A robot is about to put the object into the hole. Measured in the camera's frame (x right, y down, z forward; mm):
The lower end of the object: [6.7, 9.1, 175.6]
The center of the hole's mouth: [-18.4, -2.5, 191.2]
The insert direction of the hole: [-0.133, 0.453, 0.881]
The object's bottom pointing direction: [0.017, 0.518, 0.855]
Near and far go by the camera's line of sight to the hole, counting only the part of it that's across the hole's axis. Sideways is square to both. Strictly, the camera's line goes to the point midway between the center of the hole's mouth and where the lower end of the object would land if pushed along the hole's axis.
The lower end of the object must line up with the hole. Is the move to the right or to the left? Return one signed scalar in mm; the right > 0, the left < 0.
-27
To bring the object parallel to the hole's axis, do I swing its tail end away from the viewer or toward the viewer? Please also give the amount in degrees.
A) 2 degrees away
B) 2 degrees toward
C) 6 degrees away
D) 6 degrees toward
B
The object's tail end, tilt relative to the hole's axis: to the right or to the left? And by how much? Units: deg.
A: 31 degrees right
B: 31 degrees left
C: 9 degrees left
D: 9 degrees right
C
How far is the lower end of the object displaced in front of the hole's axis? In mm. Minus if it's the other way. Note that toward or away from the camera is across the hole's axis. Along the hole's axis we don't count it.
12
